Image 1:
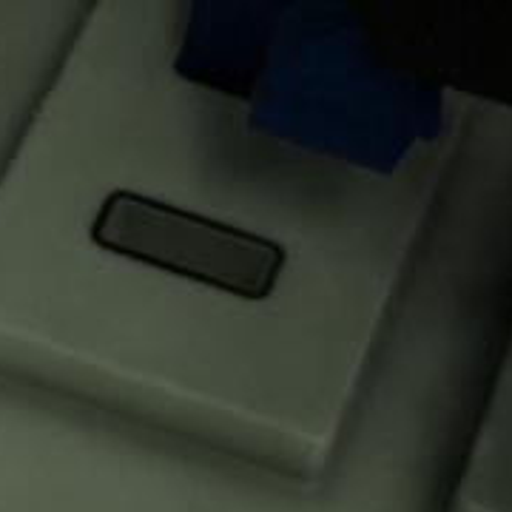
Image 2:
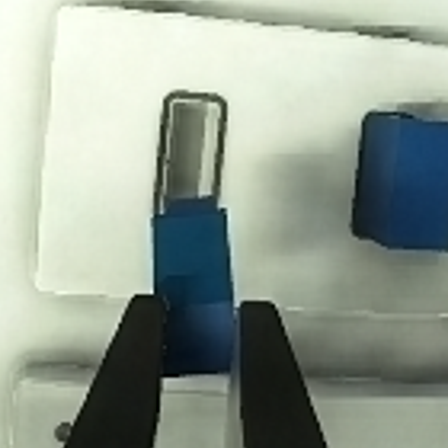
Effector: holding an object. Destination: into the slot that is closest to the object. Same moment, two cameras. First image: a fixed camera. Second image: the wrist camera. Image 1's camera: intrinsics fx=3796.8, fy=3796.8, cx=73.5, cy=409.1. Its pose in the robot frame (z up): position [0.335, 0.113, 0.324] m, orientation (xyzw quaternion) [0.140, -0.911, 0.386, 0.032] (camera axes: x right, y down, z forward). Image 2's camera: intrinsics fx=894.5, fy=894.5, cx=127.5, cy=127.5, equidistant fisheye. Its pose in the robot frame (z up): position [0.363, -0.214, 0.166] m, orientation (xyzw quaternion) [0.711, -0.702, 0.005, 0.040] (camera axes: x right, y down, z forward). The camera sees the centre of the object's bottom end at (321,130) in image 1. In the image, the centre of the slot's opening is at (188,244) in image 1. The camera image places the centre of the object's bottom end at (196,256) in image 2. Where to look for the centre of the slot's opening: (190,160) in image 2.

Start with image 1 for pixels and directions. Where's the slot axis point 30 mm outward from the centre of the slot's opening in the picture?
(236,58)

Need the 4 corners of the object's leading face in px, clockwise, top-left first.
(252,84), (394,133), (389,176), (246,127)

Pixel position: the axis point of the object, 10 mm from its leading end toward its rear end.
(354,79)

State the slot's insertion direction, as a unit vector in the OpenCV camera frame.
[-0.17, 0.69, 0.70]

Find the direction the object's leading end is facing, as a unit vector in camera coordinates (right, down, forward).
[-0.33, 0.53, 0.78]

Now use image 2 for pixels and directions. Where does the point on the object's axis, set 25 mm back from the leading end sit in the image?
(197,337)

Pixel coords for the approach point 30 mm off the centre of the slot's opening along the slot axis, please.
(218,178)

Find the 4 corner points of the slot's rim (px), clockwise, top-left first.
(173,101), (217,105), (206,218), (162,215)

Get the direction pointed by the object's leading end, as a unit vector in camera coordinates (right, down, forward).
[0.07, -0.25, 0.96]

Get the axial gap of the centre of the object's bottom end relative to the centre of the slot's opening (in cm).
2.48 cm

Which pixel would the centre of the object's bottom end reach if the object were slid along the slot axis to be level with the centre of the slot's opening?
(176,228)

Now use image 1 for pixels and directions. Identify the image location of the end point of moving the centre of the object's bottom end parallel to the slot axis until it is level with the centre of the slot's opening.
(277,281)

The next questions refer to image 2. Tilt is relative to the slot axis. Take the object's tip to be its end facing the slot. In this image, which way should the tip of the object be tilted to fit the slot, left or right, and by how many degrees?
Left, 7 degrees

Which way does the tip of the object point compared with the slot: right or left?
Right

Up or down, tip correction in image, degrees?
Down 12°

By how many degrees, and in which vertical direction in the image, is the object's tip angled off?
12° up

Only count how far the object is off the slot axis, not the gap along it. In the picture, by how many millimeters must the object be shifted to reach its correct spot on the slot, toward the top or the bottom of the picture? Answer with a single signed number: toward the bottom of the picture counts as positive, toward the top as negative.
-11.8 mm

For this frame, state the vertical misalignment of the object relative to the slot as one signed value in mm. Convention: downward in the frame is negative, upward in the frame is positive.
-11.8 mm

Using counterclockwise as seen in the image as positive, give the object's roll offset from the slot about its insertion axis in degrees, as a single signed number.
12

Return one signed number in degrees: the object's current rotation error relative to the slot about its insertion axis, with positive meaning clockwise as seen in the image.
-12

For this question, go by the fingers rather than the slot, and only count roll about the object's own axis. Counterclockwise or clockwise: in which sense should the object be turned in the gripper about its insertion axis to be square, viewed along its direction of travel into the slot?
Clockwise

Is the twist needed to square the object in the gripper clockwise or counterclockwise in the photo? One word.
clockwise

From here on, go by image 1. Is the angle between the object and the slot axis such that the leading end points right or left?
left

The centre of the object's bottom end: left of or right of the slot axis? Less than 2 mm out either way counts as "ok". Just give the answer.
right

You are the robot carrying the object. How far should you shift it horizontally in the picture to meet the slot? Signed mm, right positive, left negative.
-11.8 mm
